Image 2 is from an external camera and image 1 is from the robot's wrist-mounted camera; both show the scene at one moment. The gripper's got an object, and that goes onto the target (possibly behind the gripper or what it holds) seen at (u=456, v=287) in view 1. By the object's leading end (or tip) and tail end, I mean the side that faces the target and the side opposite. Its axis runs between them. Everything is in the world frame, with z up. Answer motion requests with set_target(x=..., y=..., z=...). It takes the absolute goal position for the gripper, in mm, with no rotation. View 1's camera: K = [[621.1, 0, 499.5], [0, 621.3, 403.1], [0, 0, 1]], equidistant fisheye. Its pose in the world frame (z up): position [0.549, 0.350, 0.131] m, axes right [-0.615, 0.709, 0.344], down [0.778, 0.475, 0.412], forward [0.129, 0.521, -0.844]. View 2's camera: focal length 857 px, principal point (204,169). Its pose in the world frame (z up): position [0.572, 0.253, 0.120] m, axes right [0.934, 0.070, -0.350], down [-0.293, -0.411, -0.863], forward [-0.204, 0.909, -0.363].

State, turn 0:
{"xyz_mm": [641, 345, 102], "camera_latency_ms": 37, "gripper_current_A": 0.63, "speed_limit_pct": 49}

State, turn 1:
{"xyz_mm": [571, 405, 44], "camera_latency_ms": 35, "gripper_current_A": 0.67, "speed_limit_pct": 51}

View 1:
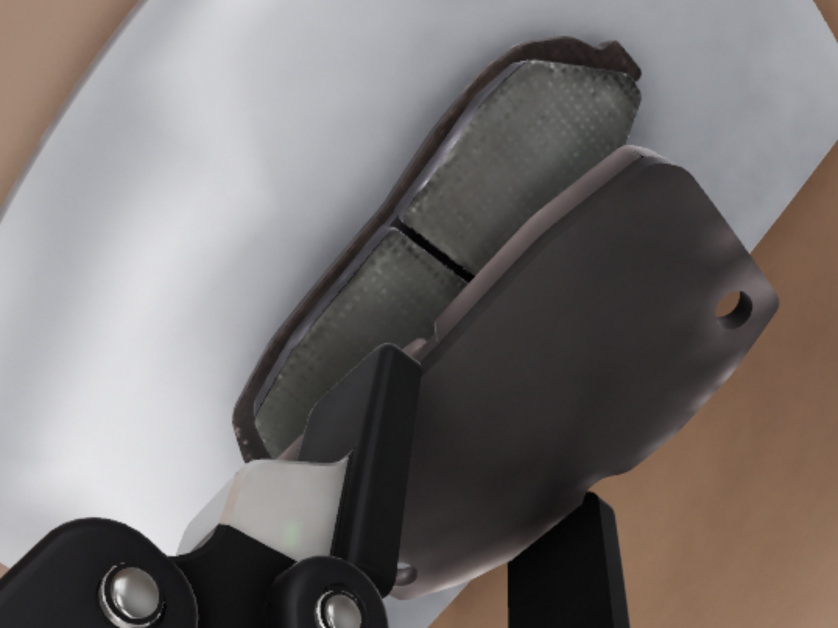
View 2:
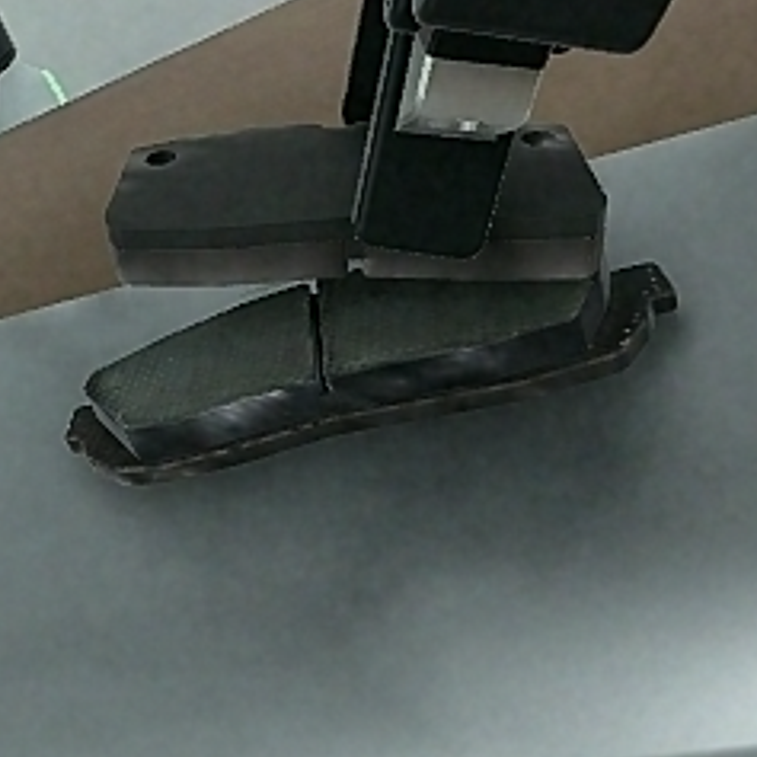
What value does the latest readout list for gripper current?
0.67 A
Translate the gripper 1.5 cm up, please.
set_target(x=571, y=405, z=59)
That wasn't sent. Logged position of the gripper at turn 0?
[641, 345, 102]
